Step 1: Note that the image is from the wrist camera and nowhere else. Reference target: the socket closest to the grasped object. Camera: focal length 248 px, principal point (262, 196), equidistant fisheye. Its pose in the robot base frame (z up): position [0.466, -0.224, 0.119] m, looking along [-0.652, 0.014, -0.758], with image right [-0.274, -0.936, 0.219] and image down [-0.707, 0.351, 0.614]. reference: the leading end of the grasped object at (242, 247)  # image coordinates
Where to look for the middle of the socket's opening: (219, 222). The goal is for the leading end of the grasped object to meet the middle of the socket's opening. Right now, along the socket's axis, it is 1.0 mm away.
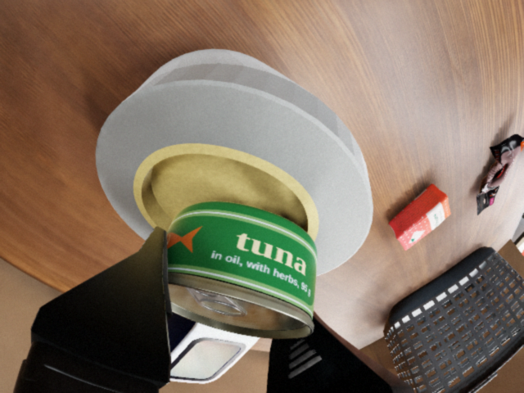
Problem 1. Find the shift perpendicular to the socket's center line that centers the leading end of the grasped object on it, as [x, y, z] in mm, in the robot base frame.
[18.3, 4.4, -1.3]

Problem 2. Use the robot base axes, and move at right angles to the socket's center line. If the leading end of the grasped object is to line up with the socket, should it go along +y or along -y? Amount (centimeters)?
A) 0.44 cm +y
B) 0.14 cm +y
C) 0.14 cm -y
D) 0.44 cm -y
A

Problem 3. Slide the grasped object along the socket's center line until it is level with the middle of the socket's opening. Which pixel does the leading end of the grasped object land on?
(243, 245)

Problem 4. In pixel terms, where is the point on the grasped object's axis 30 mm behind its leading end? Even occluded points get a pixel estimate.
(227, 305)

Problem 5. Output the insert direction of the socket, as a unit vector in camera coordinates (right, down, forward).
[0.17, -0.73, 0.66]

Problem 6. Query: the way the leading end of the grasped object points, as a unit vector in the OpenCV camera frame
[0.19, -0.74, 0.64]

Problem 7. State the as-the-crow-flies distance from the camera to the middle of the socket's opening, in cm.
11.1 cm

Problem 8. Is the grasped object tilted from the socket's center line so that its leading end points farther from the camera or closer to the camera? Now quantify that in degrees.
Closer, 2°

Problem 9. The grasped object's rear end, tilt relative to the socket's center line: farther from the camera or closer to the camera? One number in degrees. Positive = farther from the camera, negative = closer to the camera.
2

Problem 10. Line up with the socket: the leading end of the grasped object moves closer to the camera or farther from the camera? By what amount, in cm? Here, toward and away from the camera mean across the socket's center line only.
Closer, 1.34 cm

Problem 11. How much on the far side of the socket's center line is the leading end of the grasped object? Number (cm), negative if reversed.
1.34

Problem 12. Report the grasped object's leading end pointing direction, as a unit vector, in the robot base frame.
[0.06, -0.43, -0.90]

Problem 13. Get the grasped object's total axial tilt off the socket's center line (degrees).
2°
